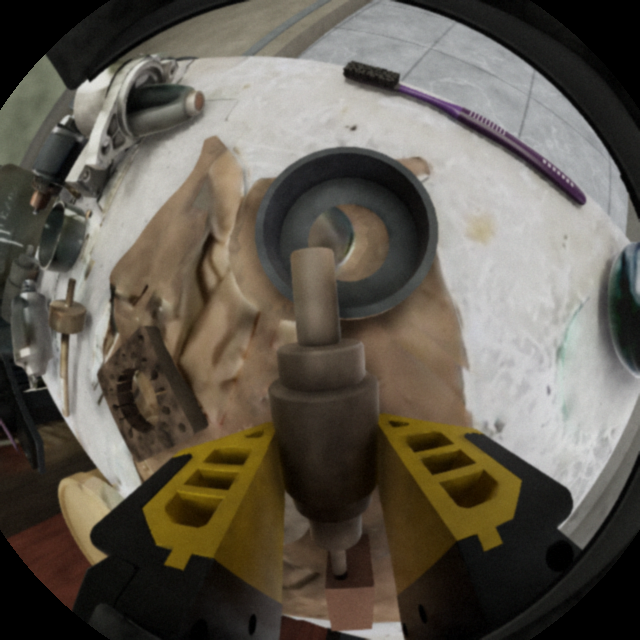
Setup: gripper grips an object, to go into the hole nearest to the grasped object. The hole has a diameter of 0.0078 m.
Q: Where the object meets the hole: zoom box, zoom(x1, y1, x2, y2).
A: zoom(280, 510, 380, 610)
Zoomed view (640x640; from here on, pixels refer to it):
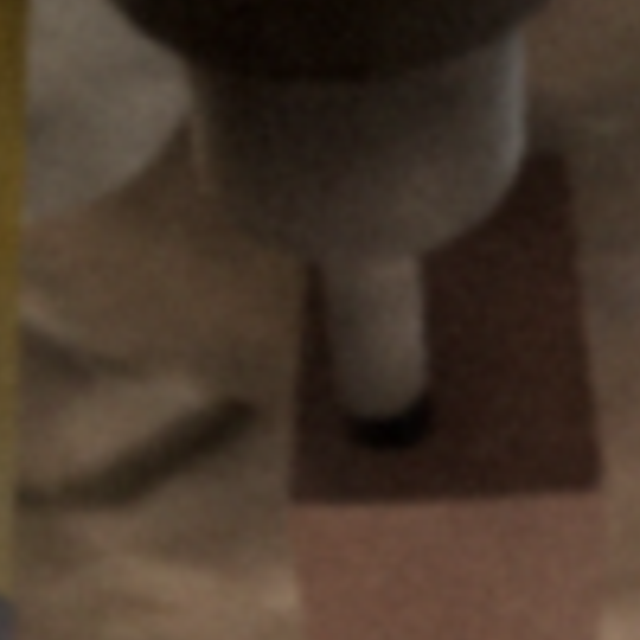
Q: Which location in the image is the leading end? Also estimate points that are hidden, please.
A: (380, 387)
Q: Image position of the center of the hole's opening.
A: (386, 416)
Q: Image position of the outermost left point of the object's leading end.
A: (335, 391)
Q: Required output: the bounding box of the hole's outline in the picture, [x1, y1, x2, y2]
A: [336, 381, 436, 451]
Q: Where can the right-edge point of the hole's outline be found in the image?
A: (437, 411)
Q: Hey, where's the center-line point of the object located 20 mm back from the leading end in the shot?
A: (368, 253)
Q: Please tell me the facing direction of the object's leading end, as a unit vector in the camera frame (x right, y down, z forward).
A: [0.08, 1.00, 0.05]
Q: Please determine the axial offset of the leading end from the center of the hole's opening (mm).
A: 2
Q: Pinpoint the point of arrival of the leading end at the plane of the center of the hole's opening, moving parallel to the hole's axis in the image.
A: (381, 398)
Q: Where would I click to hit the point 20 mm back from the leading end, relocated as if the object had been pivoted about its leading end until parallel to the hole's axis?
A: (367, 236)
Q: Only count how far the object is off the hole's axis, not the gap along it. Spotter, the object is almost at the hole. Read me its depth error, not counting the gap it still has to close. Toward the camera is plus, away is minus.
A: -2 mm
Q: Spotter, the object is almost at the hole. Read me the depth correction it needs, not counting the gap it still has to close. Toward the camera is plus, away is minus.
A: +2 mm
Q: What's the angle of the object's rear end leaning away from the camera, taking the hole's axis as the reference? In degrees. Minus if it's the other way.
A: -5
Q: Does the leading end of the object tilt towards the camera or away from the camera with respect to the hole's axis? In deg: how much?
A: 5 degrees away
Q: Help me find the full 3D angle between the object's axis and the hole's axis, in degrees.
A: 5
